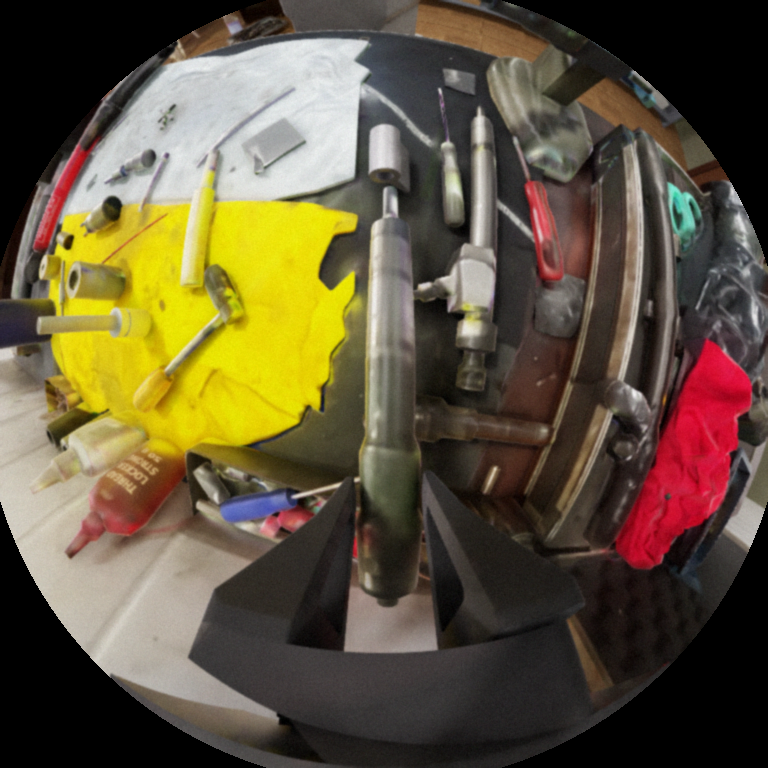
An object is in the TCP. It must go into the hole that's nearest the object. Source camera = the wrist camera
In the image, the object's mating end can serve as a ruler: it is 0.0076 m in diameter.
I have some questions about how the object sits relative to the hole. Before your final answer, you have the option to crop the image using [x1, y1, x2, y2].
[350, 100, 480, 230]
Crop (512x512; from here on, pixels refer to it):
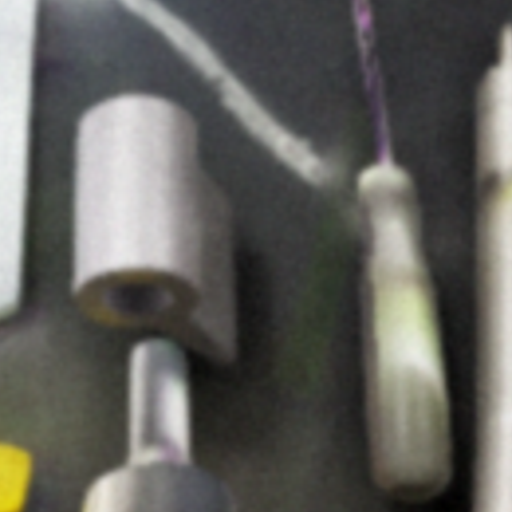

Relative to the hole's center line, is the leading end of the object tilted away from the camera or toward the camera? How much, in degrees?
16 degrees away

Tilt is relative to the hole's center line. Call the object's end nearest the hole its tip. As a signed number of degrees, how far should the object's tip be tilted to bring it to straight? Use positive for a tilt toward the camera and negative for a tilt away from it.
+16°

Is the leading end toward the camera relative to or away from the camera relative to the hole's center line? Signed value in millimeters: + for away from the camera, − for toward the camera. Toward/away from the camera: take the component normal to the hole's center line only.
-13.2

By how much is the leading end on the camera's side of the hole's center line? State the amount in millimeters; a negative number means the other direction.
13.2

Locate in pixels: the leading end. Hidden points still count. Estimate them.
[158, 353]

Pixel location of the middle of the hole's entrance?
[137, 299]

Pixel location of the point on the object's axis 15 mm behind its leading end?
[159, 429]

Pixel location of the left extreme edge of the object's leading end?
[132, 353]

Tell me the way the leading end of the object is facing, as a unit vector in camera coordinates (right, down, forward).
[0.00, -1.00, 0.08]

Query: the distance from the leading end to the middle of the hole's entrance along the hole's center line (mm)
17.7

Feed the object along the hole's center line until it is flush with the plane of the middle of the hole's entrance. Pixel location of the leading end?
[158, 255]

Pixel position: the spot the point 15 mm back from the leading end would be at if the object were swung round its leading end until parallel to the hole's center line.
[159, 445]
